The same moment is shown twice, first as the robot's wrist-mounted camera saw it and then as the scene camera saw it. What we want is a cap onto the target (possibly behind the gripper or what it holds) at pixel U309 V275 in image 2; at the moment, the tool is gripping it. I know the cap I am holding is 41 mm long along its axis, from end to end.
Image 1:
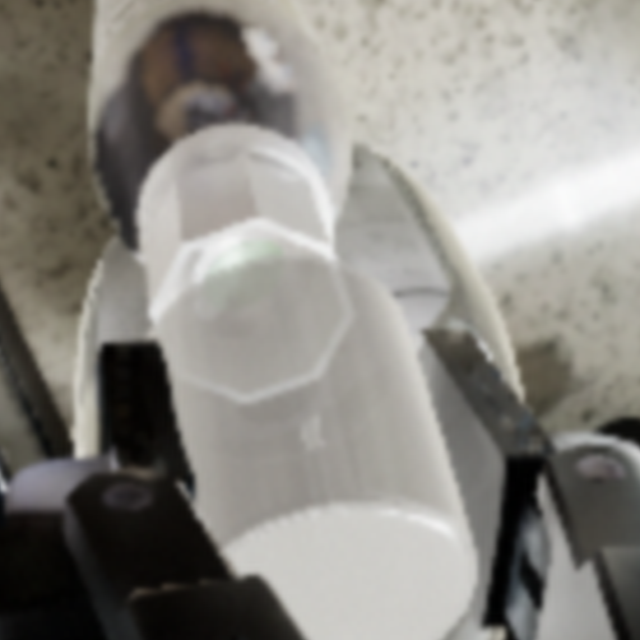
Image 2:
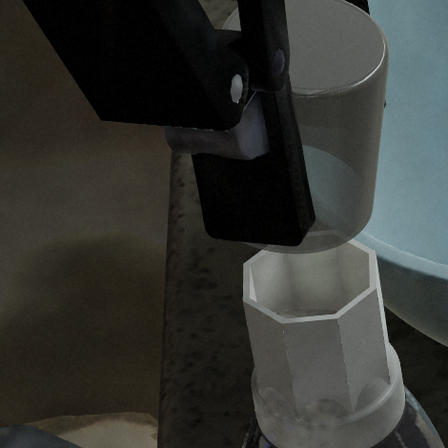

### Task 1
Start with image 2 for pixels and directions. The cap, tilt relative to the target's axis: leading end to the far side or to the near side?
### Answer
Far side
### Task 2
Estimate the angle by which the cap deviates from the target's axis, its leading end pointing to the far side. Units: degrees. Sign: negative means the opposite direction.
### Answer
2
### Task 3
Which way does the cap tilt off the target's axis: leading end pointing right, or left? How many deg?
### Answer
Left, 12 degrees
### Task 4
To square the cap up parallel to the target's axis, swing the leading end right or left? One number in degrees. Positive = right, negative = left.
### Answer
12
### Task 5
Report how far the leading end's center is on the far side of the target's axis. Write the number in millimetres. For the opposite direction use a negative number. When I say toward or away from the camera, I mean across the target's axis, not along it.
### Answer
2.2
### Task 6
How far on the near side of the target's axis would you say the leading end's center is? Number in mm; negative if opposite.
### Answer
-2.2
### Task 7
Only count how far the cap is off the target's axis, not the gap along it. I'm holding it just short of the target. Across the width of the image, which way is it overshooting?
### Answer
To the left.
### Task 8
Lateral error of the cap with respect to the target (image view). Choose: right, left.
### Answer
Left
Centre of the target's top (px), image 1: (252, 313)
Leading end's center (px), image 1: (275, 365)
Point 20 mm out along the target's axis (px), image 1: (265, 380)
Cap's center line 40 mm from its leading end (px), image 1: (330, 600)
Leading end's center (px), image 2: (286, 195)
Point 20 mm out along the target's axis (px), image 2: (297, 203)
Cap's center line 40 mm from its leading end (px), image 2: (305, 42)
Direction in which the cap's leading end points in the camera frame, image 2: [-0.13, 0.74, 0.66]
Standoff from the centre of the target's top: 20.8 mm
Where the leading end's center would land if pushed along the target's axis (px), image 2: (299, 270)
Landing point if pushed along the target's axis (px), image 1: (260, 296)
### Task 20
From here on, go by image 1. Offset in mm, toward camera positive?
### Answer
2.3 mm
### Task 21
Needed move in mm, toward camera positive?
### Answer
-2.3 mm
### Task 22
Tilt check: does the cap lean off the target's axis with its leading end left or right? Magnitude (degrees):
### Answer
Left, 1 degree
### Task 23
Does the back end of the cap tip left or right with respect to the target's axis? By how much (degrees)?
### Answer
Right, 1 degree
